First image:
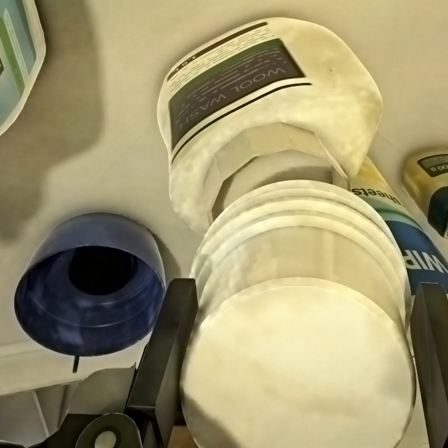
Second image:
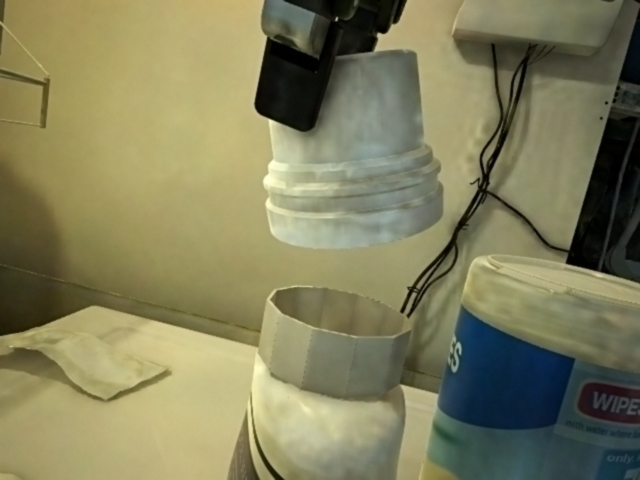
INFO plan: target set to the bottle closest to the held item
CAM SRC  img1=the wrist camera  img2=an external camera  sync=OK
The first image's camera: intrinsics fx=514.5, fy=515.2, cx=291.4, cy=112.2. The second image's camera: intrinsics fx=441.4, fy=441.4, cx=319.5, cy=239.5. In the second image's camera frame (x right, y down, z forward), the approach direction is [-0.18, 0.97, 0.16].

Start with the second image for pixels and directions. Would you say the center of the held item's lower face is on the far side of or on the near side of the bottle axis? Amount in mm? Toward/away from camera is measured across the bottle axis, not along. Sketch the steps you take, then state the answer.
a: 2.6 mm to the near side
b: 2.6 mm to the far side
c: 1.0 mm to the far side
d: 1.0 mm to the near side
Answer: The second image: leading end at [354, 219], bottle at [339, 307]
The first image: leading end at [297, 275], bottle at [282, 213]
Let g be the gap along the axis, d the offset away from the second image's camera, and s the offset to the right in the second image
s ≈ -0.8 mm
In the second image it looks 37.8 mm out along the axis: 0.95 g + 0.3 d = 37.8
In the first image it looks -2.4 mm across the axis (right is positive): 0.99 d - 0.16 s = -2.4
Solving: g = 40.6 mm, d = -2.6 mm
Answer: a
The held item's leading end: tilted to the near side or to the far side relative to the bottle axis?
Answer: far side
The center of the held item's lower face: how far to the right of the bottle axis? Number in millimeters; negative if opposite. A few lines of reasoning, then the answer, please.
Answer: Leading end at [354, 219], bottle at [339, 307]
Gap along the axis ≈ 40.4 mm
Pushed straight on, it lands at [336, 309]
Its miss has a component of 1.9 px left
Scale that way ≈ 2.25 px/mm
Offset = 1.9 / 2.25 = 0.8 mm
Answer: -0.8
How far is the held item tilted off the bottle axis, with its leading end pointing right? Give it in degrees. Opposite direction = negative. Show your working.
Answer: Leading end at [354, 219]
50 mm back along its center line: [341, 97]
If it were straight, that would be at [378, 100]
The difference has a component of 35.2 px left
At about 2.5 px/mm, that's 35.2 / 2.5 = 14.1 mm
Its rear end leans asin(14.1 / 50) = 16° that way, so its leading end points right
Answer: 16
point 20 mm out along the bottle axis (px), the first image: [292, 241]
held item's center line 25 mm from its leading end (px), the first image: [297, 311]
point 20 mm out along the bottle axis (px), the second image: [347, 264]
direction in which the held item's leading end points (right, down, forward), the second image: [0.12, 0.94, 0.32]
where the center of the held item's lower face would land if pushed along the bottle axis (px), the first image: [276, 213]
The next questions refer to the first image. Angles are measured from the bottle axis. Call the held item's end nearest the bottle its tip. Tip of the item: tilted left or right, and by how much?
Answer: Right by 8°
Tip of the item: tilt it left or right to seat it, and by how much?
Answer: Left by 8°
